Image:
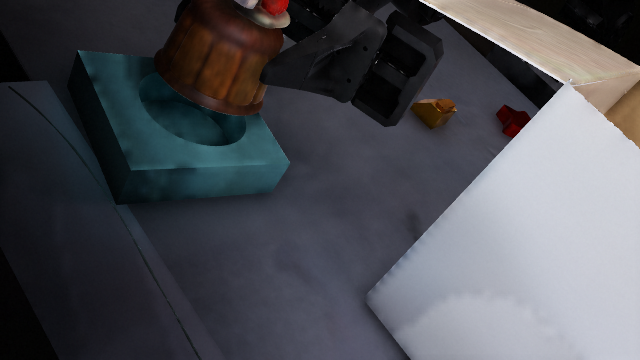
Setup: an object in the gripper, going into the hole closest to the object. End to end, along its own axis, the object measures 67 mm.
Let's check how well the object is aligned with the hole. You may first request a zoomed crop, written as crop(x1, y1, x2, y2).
crop(120, 0, 340, 220)
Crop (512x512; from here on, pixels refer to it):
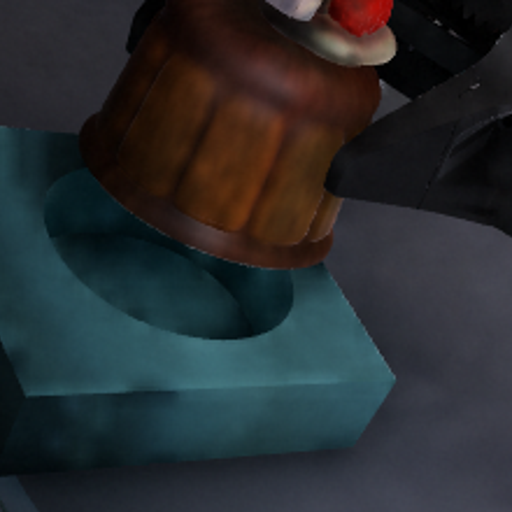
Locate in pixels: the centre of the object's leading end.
(206, 195)
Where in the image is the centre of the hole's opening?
(173, 249)
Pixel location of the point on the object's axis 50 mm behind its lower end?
(291, 11)
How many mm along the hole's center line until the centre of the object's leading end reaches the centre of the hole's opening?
22 mm
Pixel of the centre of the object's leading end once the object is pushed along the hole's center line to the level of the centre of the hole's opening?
(173, 262)
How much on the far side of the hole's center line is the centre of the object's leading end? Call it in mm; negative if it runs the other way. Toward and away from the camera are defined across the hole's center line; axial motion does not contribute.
-5
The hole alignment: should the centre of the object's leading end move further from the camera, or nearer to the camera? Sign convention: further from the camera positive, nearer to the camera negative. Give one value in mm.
5
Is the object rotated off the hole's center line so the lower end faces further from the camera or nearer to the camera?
Nearer
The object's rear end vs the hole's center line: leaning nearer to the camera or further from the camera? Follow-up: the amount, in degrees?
Further, 8°
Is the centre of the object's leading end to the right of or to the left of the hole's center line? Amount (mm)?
Right, 1 mm
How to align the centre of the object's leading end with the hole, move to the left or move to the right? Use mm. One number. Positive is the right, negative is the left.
-1
